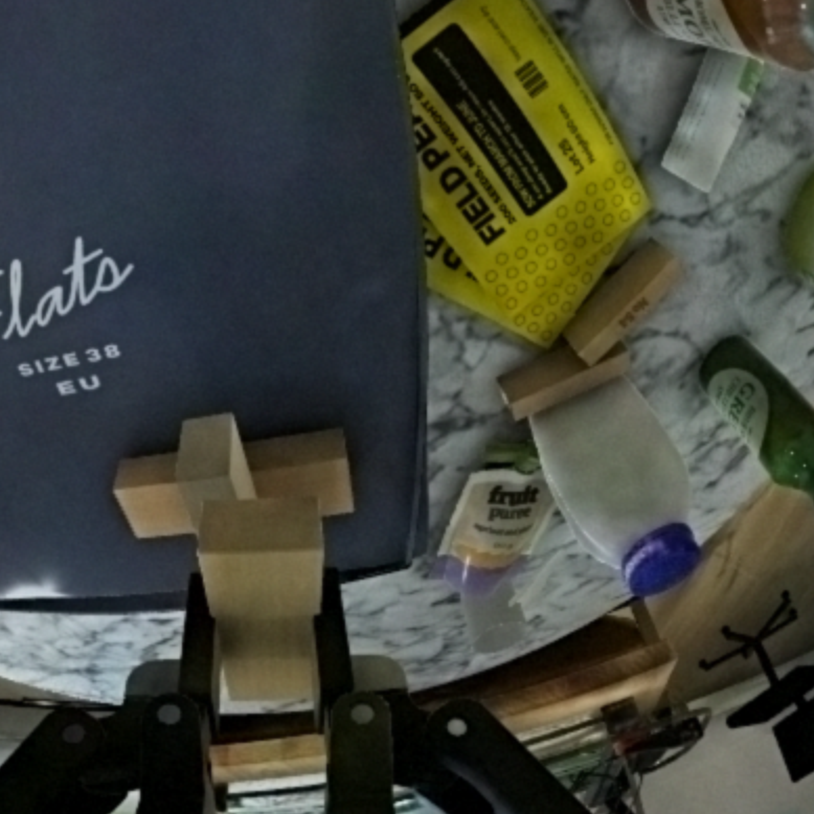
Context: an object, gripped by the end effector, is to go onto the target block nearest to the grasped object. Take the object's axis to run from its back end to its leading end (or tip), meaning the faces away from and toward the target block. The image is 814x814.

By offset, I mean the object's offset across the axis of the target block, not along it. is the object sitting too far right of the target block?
yes
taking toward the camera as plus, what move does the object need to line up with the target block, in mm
-12 mm
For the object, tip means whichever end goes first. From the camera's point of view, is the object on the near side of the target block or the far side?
The near side.
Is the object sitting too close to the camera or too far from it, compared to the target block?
Too close
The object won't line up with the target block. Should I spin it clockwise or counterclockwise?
Spin it 8.4° counterclockwise.
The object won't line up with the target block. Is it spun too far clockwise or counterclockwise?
It's spun 8.4° too far clockwise.
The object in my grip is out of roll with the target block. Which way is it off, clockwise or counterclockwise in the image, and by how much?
Clockwise, by 8.4°.
